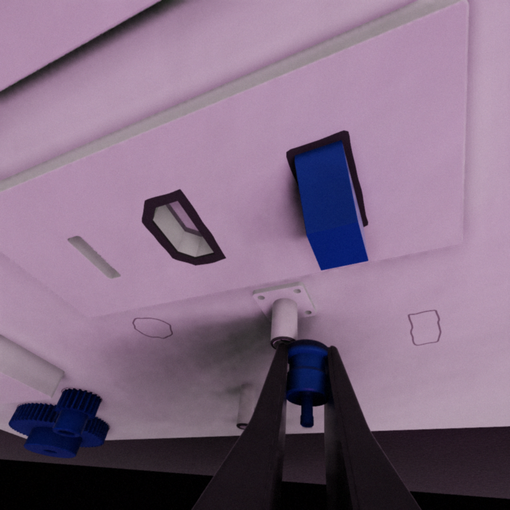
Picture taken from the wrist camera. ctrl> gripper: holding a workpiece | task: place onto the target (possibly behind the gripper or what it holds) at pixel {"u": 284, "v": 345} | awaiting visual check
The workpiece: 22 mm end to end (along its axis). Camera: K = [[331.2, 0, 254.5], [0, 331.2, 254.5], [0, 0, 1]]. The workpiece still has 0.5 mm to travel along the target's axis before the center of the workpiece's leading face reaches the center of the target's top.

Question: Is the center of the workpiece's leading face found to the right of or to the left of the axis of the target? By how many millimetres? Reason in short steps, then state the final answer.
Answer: Leading end at (307, 349), target at (284, 345)
Gap along the axis ≈ 0.5 mm
Pushed straight on, it lands at (307, 348)
Its miss has a component of 23.1 px to the right
Scale that way ≈ 3.28 px/mm
Offset = 23.1 / 3.28 = 7.0 mm
Final answer: right, 7.0 mm

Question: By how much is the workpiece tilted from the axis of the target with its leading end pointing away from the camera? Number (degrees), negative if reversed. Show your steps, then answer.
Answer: Leading end at (307, 349)
20 mm back along its center line: (306, 419)
If it were straight, that would be at (309, 419)
The difference has a component of 0.1 px further from the camera
At about 1.28 px/mm, that's 0.1 / 1.28 = 0.1 mm
Its tail end leans asin(0.1 / 20) = 0° that way
Final answer: 0

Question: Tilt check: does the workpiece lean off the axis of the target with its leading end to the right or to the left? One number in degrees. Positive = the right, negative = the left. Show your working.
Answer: Leading end at (307, 349)
20 mm back along its center line: (306, 419)
If it were straight, that would be at (309, 419)
The difference has a component of 2.2 px to the left
At about 3.82 px/mm, that's 2.2 / 3.82 = 0.6 mm
Its tail end leans asin(0.6 / 20) = 2° that way, so its leading end points to the right
Final answer: +2

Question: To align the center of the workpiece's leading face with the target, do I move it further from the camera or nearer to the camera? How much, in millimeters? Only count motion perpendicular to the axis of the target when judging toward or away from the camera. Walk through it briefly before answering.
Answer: Leading end at (307, 349), target at (284, 345)
Gap along the axis ≈ 0.5 mm
Pushed straight on, it lands at (307, 348)
Its miss has a component of 2.6 px further from the camera
Scale that way ≈ 1.61 px/mm
Offset = 2.6 / 1.61 = 1.6 mm
Final answer: nearer, 1.6 mm

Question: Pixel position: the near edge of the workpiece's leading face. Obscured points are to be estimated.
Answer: (307, 338)

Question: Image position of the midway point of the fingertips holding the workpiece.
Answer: (308, 358)

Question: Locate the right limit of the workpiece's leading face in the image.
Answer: (329, 351)

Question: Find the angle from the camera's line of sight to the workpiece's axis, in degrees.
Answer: 62°

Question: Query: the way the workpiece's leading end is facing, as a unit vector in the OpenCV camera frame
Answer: [0.11, -0.72, 0.68]

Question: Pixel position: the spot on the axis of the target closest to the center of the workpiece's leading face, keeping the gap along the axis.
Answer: (284, 346)
